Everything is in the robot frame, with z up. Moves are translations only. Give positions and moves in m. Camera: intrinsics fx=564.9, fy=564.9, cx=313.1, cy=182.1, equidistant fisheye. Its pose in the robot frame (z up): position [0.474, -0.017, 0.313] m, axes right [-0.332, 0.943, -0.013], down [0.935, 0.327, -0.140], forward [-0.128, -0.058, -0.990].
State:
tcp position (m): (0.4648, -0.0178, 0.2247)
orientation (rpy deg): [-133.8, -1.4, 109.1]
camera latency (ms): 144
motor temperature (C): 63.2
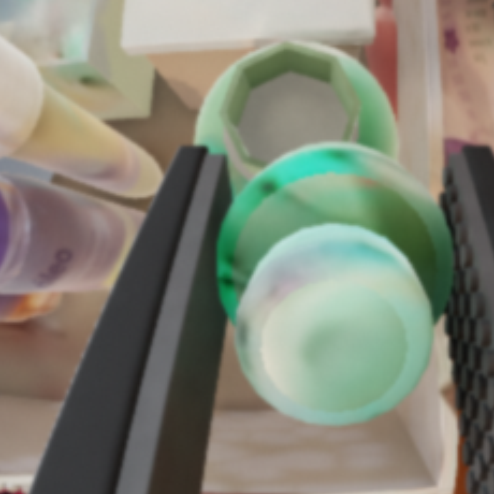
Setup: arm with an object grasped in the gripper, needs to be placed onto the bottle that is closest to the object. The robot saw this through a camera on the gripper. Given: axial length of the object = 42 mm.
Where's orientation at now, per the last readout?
[-133.8, -1.4, 109.1]
